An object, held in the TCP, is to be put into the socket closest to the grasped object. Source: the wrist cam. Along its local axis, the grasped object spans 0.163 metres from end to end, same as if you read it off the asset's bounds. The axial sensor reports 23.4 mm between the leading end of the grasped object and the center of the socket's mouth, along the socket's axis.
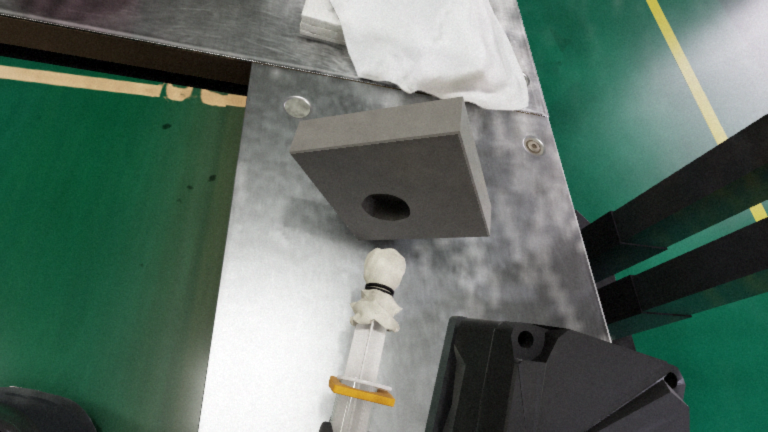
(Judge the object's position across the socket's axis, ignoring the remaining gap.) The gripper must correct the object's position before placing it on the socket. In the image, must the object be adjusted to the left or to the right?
To the left
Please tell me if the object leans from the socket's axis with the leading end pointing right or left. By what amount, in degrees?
Right, 2 degrees
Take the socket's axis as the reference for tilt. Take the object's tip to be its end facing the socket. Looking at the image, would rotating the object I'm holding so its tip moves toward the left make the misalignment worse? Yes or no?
No
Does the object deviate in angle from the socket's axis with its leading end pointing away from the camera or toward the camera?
Toward
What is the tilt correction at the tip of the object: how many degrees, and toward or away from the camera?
7° away from the camera
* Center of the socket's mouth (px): [386, 208]
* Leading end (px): [389, 250]
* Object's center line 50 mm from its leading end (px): [365, 358]
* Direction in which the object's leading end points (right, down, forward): [0.21, -0.89, 0.40]
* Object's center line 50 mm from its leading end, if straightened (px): [370, 357]
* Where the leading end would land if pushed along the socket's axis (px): [396, 209]
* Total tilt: 7 degrees
